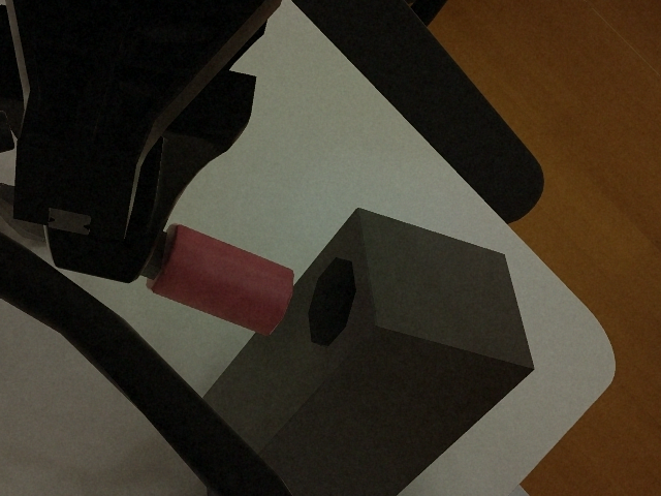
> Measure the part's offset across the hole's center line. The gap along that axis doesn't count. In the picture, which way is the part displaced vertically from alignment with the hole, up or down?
Down
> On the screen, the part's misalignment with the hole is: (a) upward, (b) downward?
(b) downward
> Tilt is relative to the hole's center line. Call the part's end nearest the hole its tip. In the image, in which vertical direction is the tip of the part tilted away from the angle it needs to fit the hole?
Down
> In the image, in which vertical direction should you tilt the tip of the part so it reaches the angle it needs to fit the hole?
Up
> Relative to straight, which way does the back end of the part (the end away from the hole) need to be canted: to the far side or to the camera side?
Camera side
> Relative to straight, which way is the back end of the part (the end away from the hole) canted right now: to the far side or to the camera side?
Far side
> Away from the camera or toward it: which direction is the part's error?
Away from the camera.
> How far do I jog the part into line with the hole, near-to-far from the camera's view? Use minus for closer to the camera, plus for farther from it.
-6 mm
